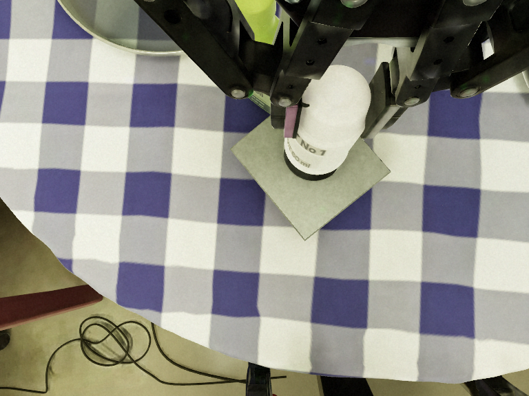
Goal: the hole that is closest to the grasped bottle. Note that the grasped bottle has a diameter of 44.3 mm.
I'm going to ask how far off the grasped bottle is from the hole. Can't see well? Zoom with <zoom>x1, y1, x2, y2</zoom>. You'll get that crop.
<zoom>230, 30, 400, 200</zoom>
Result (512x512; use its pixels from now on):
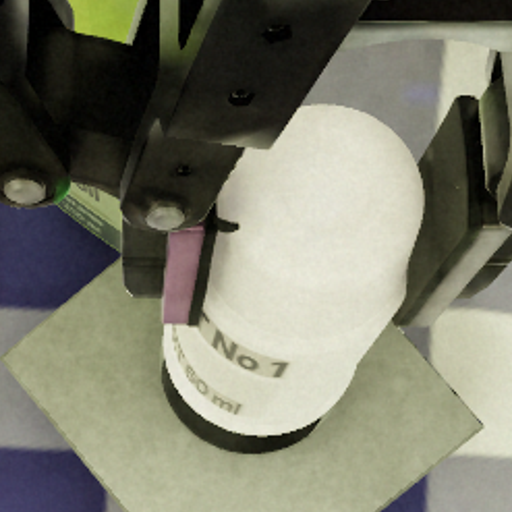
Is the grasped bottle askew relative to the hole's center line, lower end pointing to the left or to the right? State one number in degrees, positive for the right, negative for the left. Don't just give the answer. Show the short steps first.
Lower end at (259, 342)
50 mm back along its center line: (302, 246)
If it were straight, that would be at (286, 277)
The difference has a component of 16.5 px to the right
At about 5.85 px/mm, that's 16.5 / 5.85 = 2.8 mm
Its rear end leans asin(2.8 / 50) = 3° that way, so its lower end points to the left
So: -3
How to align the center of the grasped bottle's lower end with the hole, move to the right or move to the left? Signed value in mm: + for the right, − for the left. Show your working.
Lower end at (259, 342), hole at (252, 362)
Gap along the axis ≈ 13.4 mm
Pushed straight in, it lands at (254, 354)
Its miss has a component of 2.6 px to the right
Scale that way ≈ 4.13 px/mm
Offset = 2.6 / 4.13 = 0.6 mm
So: -0.6
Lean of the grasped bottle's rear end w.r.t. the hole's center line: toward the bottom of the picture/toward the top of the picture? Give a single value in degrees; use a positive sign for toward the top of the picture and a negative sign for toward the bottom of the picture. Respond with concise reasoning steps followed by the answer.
Lower end at (259, 342)
50 mm back along its center line: (302, 246)
If it were straight, that would be at (286, 277)
The difference has a component of 31.5 px toward the top of the picture
At about 5.69 px/mm, that's 31.5 / 5.69 = 5.5 mm
Its rear end leans asin(5.5 / 50) = 6° that way, so its lower end points toward the bottom of the picture
So: +6
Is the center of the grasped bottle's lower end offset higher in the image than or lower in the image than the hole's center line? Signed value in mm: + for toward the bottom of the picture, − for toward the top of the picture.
-1.9
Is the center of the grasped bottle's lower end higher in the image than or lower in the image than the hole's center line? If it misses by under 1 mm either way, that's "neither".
Higher
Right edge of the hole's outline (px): (346, 360)
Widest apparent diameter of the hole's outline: 187 px
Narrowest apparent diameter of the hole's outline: 182 px
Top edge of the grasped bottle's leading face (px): (257, 250)
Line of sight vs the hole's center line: 12°
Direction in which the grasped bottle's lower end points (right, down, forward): [0.03, 0.15, 0.99]
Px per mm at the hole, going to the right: 4.1
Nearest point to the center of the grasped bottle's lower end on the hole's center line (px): (257, 350)
